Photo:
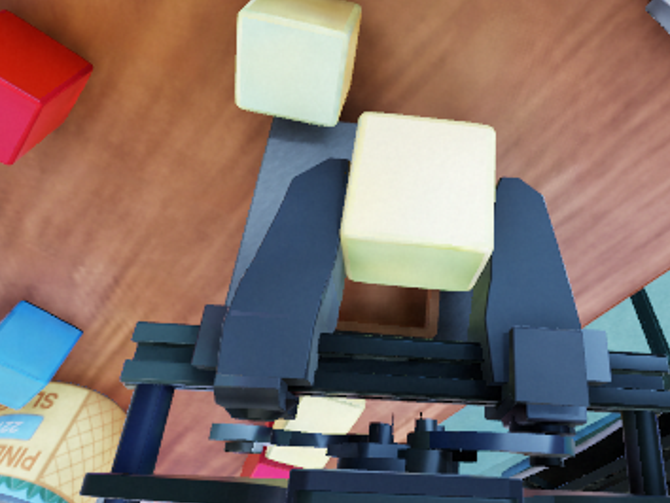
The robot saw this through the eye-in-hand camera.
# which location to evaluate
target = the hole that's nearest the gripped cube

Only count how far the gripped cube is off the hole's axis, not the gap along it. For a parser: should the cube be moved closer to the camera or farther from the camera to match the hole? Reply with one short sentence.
It should be moved closer to the camera.
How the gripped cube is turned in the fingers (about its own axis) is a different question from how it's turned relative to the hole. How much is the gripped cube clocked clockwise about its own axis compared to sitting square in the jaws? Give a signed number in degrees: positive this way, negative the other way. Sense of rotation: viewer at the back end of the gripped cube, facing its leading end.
2
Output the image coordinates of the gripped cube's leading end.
(414, 230)
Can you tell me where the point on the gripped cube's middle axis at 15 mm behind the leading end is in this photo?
(418, 205)
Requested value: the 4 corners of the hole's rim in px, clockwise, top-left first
(322, 204), (436, 215), (428, 328), (300, 317)
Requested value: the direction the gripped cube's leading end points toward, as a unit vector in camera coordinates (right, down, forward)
[-0.09, 0.47, 0.88]
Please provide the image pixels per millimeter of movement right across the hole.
3.7
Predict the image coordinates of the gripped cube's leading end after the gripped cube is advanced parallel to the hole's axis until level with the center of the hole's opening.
(411, 255)
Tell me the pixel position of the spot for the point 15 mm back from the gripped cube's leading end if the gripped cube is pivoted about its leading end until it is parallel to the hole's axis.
(418, 204)
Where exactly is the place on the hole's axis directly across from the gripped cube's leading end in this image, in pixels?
(371, 238)
